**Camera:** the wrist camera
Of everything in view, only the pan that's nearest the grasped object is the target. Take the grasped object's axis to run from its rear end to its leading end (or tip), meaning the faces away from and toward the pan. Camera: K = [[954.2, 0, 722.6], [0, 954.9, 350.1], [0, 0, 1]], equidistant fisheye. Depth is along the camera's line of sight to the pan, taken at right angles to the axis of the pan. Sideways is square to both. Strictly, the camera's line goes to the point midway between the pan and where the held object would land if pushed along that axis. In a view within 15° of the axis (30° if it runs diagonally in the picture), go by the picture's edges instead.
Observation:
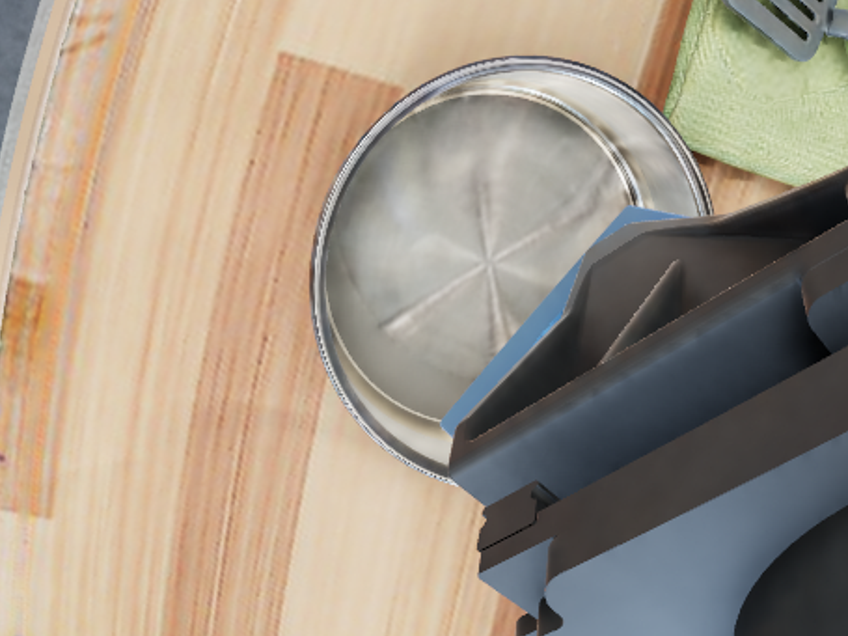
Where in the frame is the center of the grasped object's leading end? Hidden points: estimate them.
[578, 355]
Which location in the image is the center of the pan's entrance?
[532, 280]
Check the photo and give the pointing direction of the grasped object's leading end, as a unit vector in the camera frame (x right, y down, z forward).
[-0.56, -0.22, 0.80]
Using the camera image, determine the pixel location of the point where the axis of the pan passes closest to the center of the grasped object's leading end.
[563, 293]
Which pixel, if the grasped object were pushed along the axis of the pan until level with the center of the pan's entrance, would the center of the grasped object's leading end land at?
[546, 338]
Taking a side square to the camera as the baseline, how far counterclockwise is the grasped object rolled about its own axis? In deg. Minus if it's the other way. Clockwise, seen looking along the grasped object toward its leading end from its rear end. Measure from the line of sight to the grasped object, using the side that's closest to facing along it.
-15
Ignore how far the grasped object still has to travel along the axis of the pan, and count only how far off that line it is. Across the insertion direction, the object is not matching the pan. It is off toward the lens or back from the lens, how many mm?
Back from the lens, 9.5 mm.
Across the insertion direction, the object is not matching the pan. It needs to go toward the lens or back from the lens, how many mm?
Toward the lens, 9.5 mm.
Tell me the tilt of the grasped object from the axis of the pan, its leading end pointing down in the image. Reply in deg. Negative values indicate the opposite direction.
1
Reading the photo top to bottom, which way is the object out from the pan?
Toward the bottom
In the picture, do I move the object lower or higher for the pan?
Move it higher in the picture.
